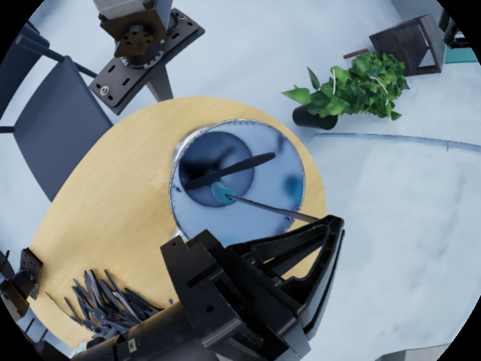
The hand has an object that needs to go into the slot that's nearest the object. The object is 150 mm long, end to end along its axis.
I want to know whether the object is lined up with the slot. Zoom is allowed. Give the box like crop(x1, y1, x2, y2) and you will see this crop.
crop(180, 140, 280, 240)
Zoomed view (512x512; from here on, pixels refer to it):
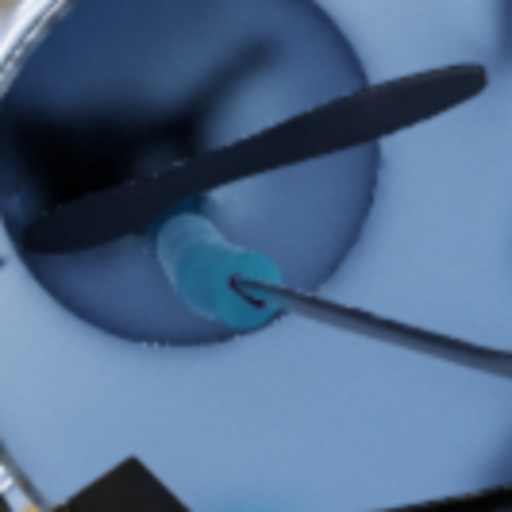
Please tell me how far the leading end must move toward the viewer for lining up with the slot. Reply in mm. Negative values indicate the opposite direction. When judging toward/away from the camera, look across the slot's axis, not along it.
-2.7
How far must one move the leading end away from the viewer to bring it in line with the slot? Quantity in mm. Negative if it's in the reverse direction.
+2.7
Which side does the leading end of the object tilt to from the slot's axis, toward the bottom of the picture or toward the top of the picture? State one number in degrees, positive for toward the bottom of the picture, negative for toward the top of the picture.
+1
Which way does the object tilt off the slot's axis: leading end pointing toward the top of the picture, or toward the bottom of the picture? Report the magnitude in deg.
down, 1 deg
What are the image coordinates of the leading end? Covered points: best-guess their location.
(242, 285)
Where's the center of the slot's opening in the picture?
(248, 291)
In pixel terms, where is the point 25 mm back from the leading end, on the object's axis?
(296, 302)
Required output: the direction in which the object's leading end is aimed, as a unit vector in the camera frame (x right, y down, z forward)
[-0.56, -0.09, 0.82]
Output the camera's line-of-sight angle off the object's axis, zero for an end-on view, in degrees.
32 deg
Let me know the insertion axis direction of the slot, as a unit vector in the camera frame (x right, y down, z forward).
[-0.55, -0.10, 0.83]
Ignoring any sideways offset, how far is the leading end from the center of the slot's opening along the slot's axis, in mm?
0.7 mm
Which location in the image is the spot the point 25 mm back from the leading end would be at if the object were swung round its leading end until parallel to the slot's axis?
(294, 303)
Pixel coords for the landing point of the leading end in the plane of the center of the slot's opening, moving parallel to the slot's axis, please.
(241, 285)
